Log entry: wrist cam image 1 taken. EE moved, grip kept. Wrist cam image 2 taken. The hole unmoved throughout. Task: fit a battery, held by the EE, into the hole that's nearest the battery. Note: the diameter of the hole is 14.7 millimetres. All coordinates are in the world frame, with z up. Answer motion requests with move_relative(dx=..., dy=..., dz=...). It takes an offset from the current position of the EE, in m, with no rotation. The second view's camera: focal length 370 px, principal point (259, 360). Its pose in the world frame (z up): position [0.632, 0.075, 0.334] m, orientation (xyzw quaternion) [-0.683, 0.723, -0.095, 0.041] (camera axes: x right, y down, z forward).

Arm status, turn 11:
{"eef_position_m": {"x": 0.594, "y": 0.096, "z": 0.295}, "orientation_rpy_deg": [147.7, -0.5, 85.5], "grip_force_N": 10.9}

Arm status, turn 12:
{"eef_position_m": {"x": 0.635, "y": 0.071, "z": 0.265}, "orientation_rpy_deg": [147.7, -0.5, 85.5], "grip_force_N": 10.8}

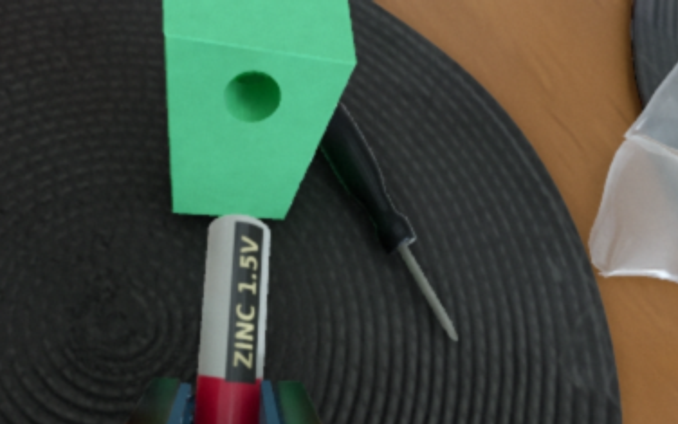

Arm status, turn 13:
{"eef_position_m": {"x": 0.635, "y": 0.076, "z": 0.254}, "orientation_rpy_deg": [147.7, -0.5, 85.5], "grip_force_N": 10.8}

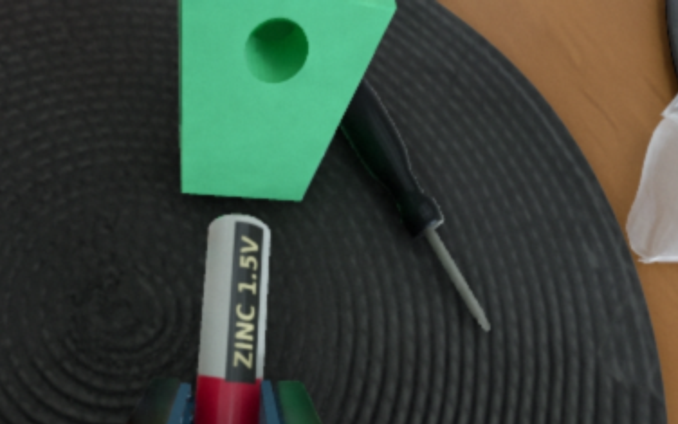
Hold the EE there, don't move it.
move_relative(dx=0.000, dy=0.000, dz=0.000)
